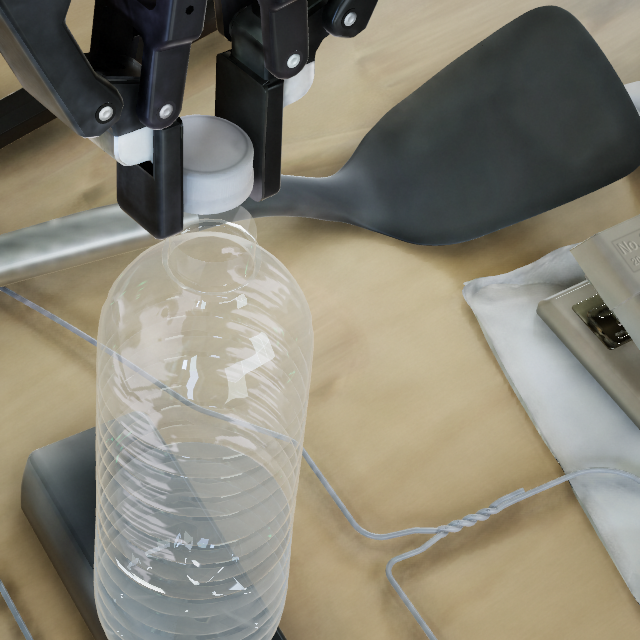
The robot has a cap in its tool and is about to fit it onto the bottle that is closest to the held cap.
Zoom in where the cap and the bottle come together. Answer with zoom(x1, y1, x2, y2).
zoom(130, 80, 360, 310)
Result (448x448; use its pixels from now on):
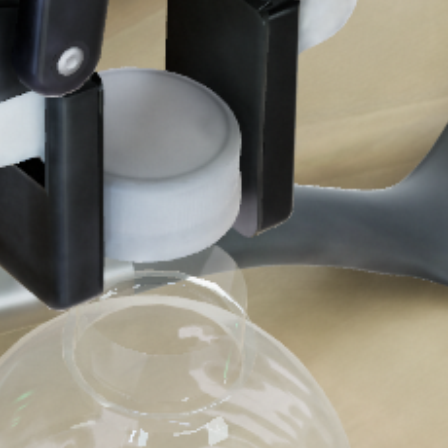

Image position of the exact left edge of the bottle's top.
[59, 332]

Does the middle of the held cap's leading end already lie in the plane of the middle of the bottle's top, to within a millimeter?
no

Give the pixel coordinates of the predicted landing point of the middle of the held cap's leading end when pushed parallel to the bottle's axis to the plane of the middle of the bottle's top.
[128, 333]

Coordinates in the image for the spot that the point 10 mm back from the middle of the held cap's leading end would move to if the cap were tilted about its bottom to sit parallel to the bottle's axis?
[138, 143]

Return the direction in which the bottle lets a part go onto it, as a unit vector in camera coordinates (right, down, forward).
[-0.08, 0.64, 0.76]

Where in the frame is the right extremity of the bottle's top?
[257, 343]

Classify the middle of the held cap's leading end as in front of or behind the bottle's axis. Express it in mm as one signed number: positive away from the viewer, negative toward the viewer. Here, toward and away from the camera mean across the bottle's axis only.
0.4

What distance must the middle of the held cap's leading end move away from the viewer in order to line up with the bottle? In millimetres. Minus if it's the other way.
-0.4

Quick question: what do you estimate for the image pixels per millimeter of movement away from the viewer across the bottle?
5.3

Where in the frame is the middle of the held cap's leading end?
[135, 195]

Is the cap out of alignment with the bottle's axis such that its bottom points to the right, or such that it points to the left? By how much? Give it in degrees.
1.1° left

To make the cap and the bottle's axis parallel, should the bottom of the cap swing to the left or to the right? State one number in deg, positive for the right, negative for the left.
1.1

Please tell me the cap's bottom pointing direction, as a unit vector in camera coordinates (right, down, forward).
[-0.10, 0.73, 0.68]

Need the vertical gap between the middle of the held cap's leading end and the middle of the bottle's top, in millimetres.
28.3

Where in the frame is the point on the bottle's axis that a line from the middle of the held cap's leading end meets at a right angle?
[167, 199]

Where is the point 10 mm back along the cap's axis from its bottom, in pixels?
[140, 137]

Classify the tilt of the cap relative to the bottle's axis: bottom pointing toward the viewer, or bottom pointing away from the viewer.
toward

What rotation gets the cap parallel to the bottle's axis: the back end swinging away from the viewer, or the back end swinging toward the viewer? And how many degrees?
7.0° toward

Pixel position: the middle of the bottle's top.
[158, 337]

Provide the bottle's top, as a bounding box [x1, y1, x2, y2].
[61, 265, 257, 411]

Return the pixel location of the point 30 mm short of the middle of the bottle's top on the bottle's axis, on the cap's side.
[167, 190]
